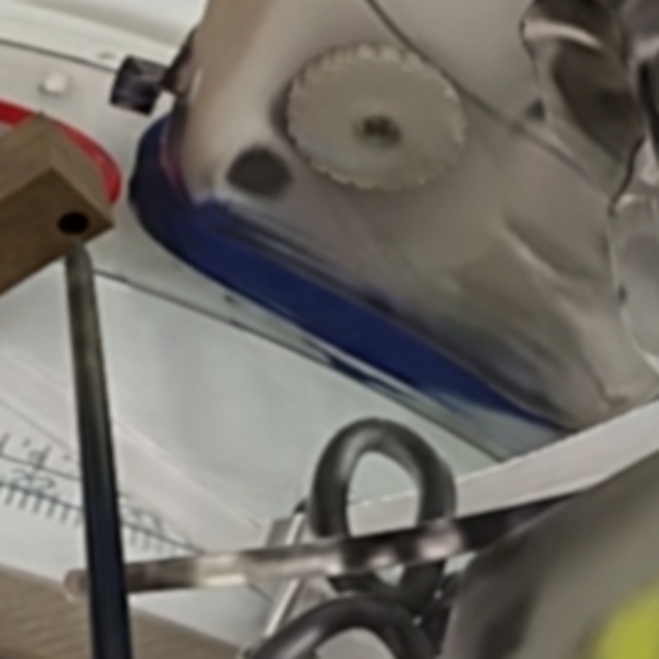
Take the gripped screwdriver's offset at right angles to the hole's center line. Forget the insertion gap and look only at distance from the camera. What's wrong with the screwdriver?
Too far from the camera.

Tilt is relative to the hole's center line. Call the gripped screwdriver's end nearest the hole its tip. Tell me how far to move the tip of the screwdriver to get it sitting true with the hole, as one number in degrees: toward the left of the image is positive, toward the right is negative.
3°

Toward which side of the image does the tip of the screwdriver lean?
Right

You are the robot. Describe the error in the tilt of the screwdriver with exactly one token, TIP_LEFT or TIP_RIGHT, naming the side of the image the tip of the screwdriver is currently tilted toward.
TIP_RIGHT

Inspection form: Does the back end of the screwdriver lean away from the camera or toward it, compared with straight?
The back end leans 6° toward the camera.

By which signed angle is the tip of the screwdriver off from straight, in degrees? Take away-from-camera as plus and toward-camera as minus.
+6°

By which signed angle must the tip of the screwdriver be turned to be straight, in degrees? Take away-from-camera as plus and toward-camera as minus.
-6°
